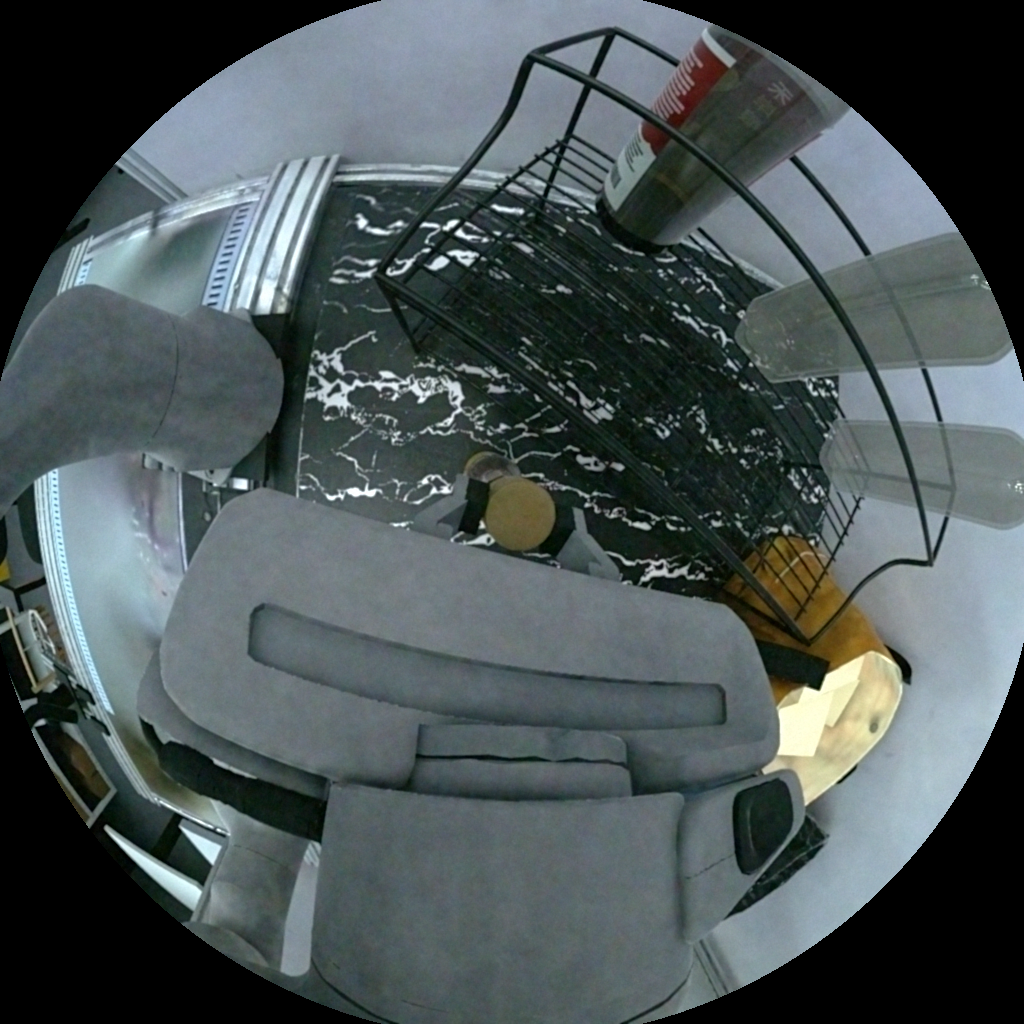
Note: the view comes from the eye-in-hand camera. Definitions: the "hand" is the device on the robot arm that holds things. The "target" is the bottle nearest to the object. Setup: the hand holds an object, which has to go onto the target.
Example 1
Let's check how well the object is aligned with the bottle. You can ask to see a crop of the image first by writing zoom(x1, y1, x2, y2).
zoom(450, 430, 580, 560)
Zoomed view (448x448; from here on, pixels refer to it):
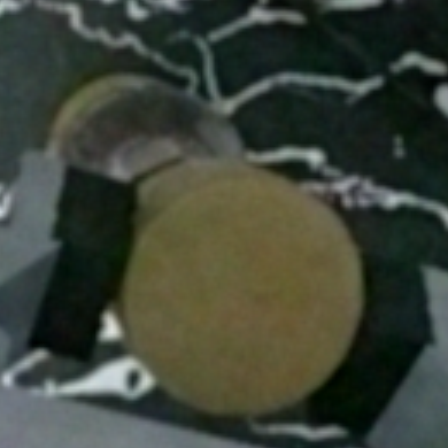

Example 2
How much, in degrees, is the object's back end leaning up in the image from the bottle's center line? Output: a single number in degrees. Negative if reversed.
2

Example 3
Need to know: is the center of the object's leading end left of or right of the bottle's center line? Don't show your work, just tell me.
right

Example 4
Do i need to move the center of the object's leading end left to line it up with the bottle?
yes

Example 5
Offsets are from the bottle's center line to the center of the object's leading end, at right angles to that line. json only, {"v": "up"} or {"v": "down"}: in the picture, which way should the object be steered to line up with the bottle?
{"v": "up"}

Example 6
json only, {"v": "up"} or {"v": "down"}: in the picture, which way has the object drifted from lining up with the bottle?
{"v": "down"}

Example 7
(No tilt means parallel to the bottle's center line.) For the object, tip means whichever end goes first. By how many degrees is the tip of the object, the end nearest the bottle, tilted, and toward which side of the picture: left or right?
3° to the left
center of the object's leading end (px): (207, 266)
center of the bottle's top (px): (177, 224)
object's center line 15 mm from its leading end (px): (228, 283)
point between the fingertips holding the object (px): (227, 245)
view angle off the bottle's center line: 9°
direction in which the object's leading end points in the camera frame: [-0.17, -0.15, 0.97]
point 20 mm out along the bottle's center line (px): (190, 243)
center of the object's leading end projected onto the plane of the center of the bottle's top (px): (188, 238)
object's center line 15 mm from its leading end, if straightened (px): (221, 286)
